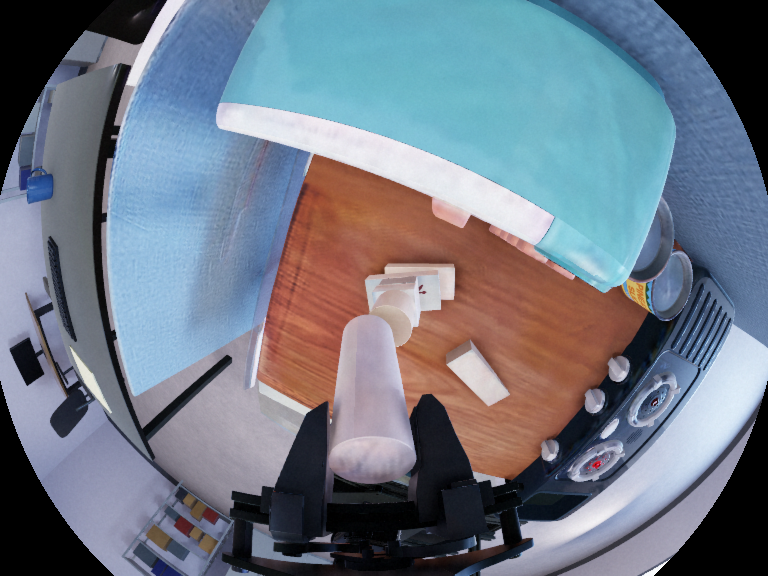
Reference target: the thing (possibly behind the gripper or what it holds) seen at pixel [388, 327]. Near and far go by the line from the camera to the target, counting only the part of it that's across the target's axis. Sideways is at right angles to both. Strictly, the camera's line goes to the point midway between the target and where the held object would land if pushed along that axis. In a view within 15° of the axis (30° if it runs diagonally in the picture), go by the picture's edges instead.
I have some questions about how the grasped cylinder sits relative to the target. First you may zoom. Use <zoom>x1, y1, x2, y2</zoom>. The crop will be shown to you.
<zoom>180, 250, 450, 520</zoom>
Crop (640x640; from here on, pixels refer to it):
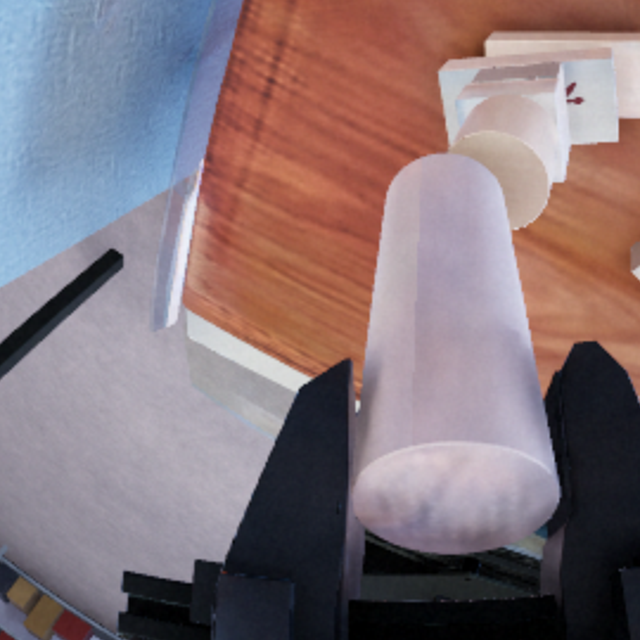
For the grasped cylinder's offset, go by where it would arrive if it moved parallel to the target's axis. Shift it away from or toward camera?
Toward
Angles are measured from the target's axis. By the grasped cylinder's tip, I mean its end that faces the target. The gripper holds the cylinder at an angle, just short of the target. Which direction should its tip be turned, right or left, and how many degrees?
Right, 14 degrees
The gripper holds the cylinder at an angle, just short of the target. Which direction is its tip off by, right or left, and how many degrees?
Left, 14 degrees
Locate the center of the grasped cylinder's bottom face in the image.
(444, 205)
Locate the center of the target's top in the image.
(493, 184)
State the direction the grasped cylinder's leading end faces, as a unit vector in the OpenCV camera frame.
[-0.07, -0.33, 0.94]
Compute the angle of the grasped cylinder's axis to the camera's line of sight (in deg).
30
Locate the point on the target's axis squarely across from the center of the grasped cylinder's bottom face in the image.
(487, 200)
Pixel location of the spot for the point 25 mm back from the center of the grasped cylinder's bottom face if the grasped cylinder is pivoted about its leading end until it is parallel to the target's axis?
(418, 259)
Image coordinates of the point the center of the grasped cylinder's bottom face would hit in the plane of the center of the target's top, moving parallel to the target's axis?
(452, 189)
